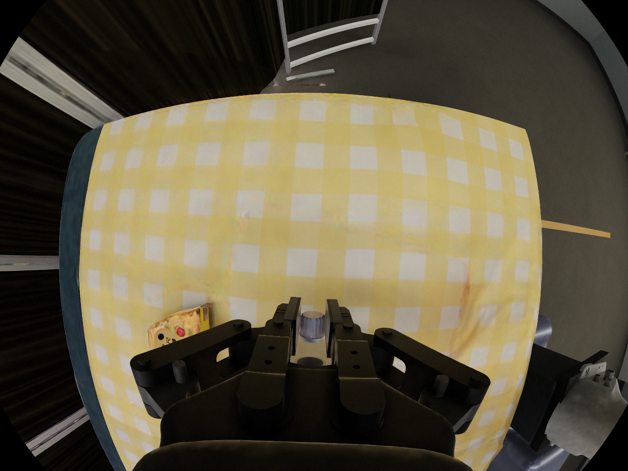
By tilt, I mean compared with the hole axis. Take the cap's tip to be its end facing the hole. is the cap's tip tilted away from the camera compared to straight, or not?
yes

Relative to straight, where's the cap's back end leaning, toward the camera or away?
It's leaning toward the camera.
